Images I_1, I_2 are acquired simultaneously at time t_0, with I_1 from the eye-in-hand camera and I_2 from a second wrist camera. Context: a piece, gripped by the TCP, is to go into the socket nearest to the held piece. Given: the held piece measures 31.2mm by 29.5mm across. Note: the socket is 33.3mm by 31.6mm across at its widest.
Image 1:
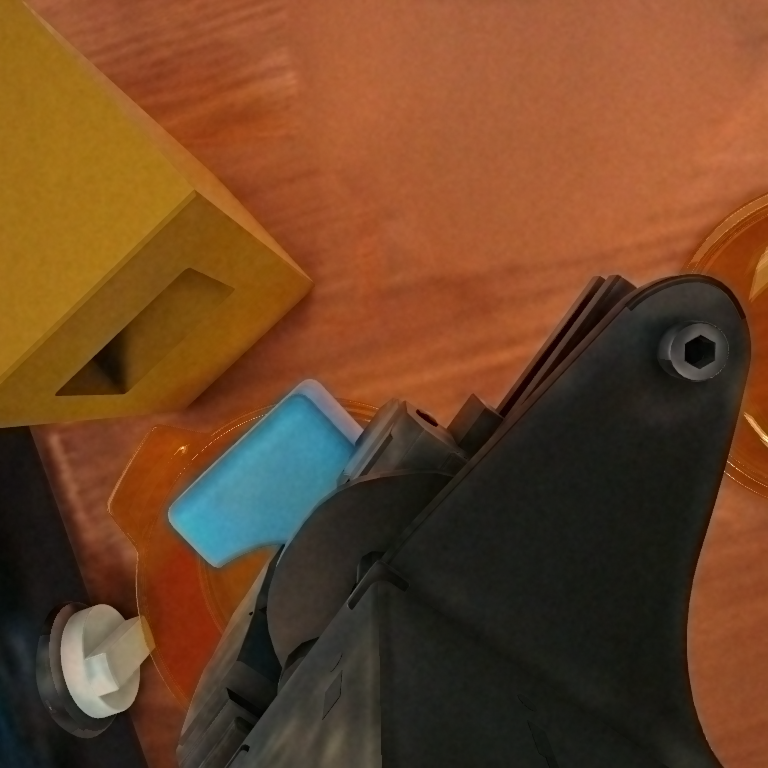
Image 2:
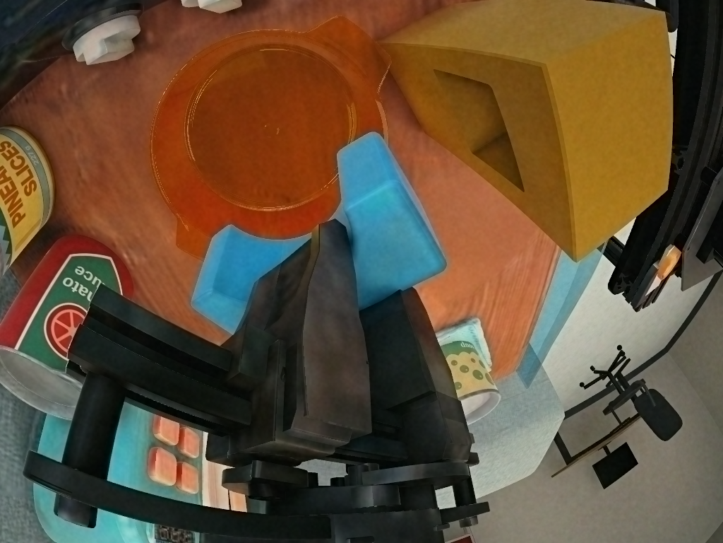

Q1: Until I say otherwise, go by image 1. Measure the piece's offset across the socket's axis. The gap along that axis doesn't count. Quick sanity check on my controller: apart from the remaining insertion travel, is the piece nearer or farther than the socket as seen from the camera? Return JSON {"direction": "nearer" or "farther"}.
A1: {"direction": "nearer"}
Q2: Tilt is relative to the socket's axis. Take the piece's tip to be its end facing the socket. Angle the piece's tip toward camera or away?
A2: away
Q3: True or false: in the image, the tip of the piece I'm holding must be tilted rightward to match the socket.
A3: True
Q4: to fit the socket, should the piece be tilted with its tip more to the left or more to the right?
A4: right
